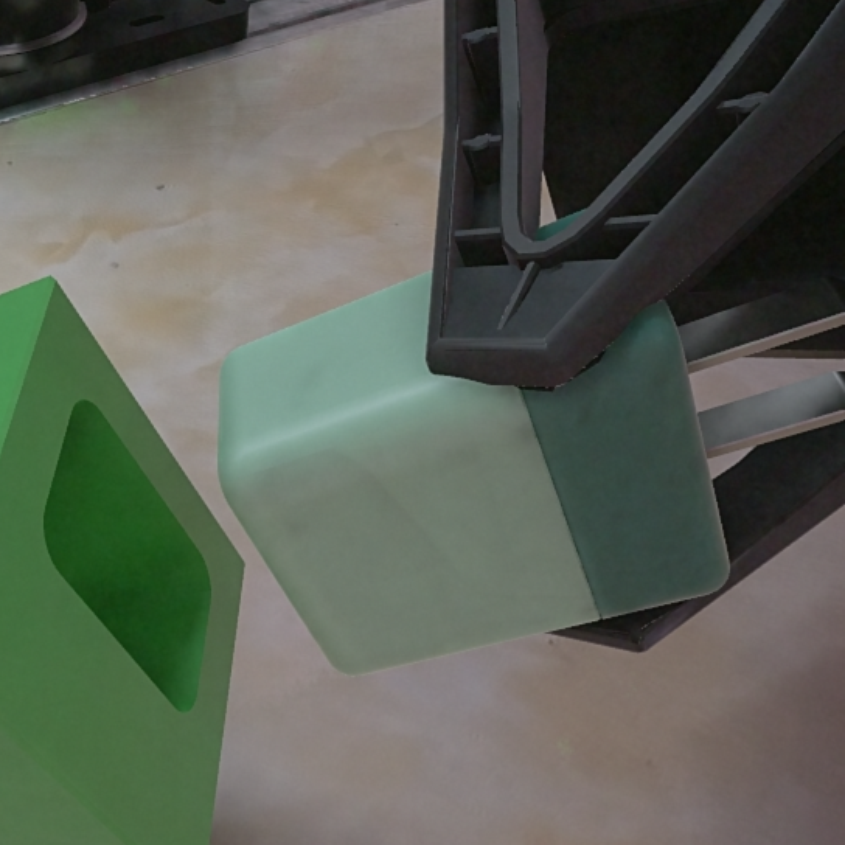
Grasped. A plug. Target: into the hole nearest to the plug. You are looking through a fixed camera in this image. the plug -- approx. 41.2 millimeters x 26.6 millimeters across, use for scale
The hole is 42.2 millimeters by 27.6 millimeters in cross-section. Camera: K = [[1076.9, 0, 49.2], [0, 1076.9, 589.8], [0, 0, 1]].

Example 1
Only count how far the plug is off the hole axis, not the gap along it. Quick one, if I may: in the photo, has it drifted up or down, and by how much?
Up, 1.1 mm
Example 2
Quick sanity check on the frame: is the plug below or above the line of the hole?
Above
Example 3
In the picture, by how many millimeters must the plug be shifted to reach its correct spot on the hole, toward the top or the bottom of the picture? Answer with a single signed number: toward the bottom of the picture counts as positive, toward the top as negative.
+1.1 mm
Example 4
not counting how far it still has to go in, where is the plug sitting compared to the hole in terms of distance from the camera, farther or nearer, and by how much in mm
farther, 1.2 mm
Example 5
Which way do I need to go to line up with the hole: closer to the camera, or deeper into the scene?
Closer to the camera.
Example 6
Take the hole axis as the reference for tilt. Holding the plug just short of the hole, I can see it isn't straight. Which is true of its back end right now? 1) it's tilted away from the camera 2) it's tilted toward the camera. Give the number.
1
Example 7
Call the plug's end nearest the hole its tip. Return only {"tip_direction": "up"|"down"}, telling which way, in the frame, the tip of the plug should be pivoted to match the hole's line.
{"tip_direction": "up"}
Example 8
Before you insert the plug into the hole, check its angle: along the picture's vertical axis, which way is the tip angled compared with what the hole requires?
Down
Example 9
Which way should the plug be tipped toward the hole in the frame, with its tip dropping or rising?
rising
